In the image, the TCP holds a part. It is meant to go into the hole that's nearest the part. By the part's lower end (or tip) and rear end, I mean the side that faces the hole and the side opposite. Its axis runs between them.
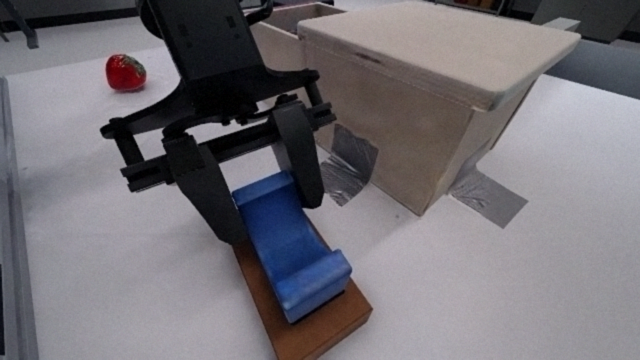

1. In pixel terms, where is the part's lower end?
[289, 251]
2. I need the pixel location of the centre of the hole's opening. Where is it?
[291, 258]
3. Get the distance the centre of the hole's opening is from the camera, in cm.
14.8 cm
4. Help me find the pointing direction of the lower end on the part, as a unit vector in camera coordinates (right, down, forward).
[-0.04, 0.61, 0.79]
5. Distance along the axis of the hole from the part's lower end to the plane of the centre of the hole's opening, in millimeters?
11.7 mm
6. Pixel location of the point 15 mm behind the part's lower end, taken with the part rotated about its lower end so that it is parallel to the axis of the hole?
[287, 236]
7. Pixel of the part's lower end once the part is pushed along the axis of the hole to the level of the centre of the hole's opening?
[291, 262]
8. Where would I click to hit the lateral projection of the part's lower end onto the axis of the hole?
[290, 247]
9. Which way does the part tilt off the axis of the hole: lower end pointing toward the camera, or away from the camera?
Away
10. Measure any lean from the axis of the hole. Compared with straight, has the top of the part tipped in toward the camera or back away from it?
It has tipped 7.3 degrees in toward the camera.
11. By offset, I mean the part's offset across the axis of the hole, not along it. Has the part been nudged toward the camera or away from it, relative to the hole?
Toward it
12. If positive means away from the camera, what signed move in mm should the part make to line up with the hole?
+2.3 mm
